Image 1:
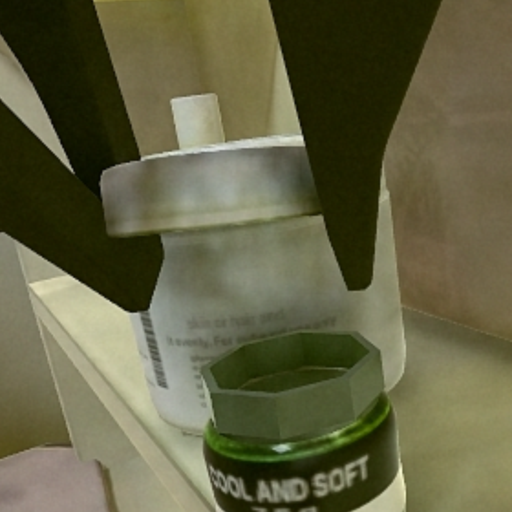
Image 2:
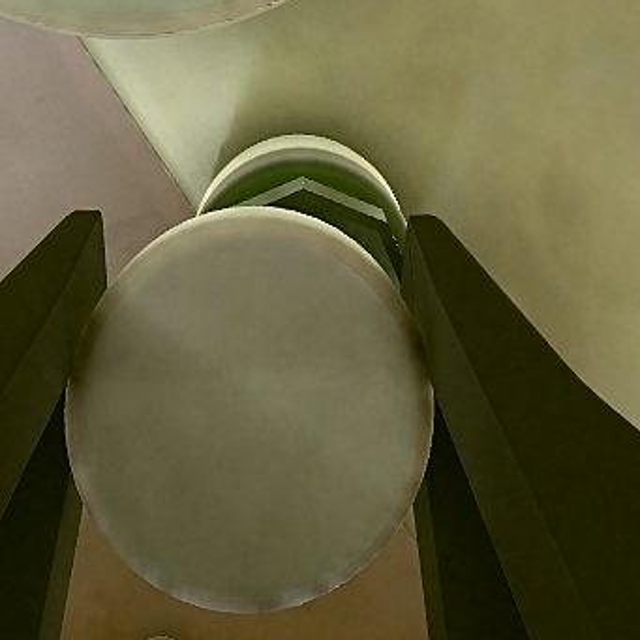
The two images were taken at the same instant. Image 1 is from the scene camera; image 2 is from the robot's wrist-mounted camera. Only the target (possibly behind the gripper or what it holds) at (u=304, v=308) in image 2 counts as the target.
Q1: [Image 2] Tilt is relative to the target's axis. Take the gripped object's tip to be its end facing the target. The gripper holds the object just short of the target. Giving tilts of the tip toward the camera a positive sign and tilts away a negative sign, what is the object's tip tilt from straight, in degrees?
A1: -9°
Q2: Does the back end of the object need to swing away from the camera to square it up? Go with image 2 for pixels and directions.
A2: Yes
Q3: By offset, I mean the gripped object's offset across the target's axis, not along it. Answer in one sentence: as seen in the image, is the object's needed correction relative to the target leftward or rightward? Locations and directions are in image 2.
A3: Its needed correction is rightward.
